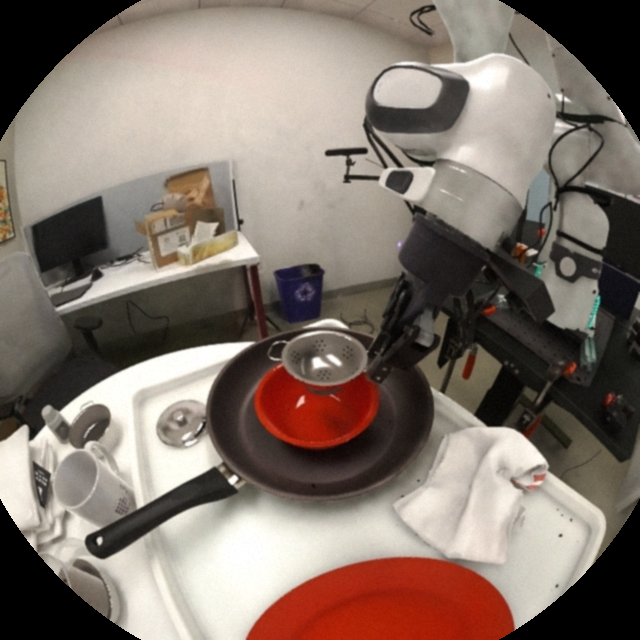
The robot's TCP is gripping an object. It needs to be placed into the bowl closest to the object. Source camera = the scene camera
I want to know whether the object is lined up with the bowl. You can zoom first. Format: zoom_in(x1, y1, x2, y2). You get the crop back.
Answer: zoom_in(150, 280, 380, 510)
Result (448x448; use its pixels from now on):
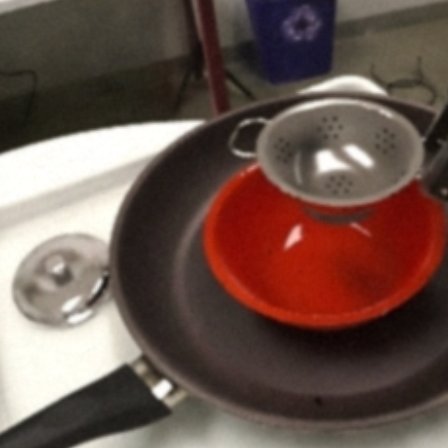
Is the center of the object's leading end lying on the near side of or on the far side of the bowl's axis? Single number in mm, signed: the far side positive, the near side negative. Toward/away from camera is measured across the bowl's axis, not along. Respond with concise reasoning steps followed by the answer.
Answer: Bottom at (339, 192), bowl at (324, 219)
Gap along the axis ≈ 19.7 mm
Pushed straight in, it lands at (339, 213)
Its miss has a component of 6.1 px to the far side
Scale that way ≈ 1.09 px/mm
Offset = 6.1 / 1.09 = 5.6 mm
Answer: 5.6
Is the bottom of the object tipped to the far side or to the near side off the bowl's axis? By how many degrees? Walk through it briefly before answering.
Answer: If it were straight, the object would be seen about 46° from end-on
It's seen about 45° from end-on
Its tail end leans 46 - 45 = 1° to the near side, so its bottom points to the far side
Answer: far side, 1 deg
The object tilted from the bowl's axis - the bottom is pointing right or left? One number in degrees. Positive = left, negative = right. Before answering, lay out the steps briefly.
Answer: Bottom at (339, 192)
30 mm back along its center line: (339, 157)
If it were straight, that would be at (338, 157)
The difference has a component of 1.7 px right
At about 1.65 px/mm, that's 1.7 / 1.65 = 1.0 mm
Its tail end leans asin(1.0 / 30) = 2° that way, so its bottom points left
Answer: 2
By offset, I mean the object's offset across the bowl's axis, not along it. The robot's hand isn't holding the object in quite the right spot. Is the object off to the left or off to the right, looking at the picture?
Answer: It's off to the right.
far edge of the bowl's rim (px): (322, 147)
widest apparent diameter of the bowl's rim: 230 px
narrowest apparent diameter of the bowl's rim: 170 px
